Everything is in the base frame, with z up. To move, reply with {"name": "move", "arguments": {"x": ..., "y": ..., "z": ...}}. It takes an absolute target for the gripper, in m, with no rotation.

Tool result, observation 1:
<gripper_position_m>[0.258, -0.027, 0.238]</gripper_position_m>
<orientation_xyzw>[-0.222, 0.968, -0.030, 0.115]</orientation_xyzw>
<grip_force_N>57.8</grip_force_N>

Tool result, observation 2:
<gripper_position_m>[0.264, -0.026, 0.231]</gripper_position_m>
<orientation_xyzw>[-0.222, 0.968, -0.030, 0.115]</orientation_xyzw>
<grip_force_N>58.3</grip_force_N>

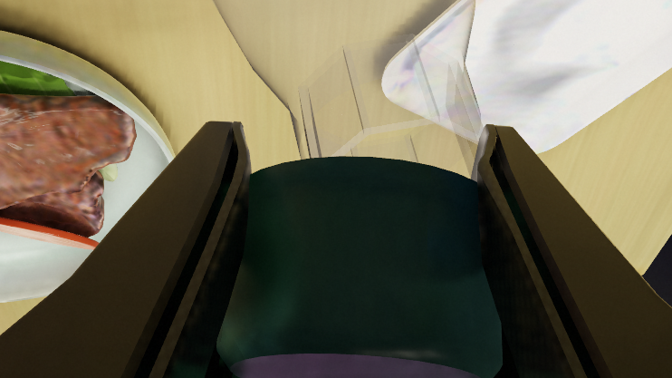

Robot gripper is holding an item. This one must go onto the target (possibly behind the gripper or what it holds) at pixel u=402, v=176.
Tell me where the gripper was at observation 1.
[0.258, -0.027, 0.238]
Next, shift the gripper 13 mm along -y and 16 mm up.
{"name": "move", "arguments": {"x": 0.264, "y": -0.039, "z": 0.247}}
